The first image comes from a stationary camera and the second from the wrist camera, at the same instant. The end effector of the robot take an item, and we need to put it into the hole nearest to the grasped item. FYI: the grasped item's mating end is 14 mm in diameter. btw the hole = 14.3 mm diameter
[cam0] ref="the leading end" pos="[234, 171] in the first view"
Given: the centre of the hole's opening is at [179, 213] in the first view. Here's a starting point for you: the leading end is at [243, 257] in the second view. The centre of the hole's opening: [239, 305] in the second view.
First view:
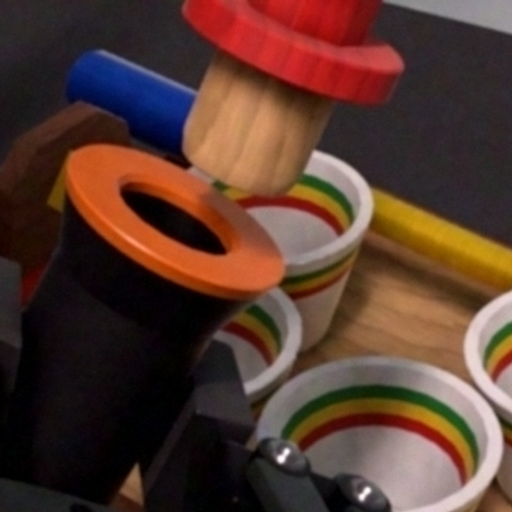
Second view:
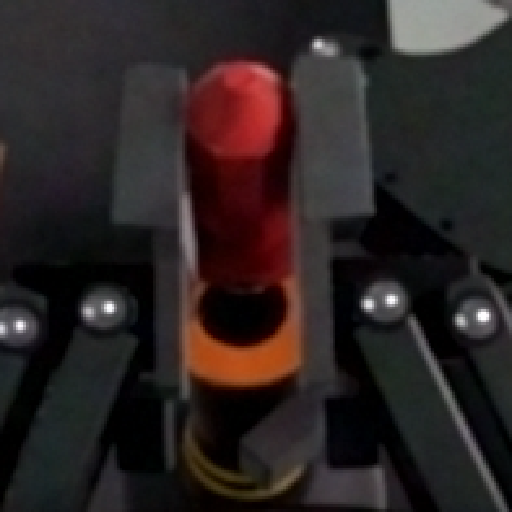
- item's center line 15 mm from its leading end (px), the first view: [289, 45]
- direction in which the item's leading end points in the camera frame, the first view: [-0.36, 0.82, 0.44]
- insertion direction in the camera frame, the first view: [-0.45, 0.76, 0.47]
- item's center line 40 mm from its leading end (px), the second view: [240, 105]
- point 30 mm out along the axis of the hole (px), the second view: [234, 192]
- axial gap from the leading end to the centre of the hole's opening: 8 mm
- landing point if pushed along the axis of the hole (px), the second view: [244, 285]
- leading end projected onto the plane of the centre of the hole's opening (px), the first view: [199, 233]

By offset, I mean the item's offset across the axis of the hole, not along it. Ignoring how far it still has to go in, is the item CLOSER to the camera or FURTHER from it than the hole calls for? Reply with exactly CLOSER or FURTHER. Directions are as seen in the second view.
FURTHER

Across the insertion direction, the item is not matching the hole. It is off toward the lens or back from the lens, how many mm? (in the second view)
Back from the lens, 4 mm.

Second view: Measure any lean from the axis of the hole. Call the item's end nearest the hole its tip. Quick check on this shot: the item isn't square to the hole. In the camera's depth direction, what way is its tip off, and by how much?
Away from the camera, 6.6°

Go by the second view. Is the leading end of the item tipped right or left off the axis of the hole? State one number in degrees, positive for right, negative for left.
-0.2
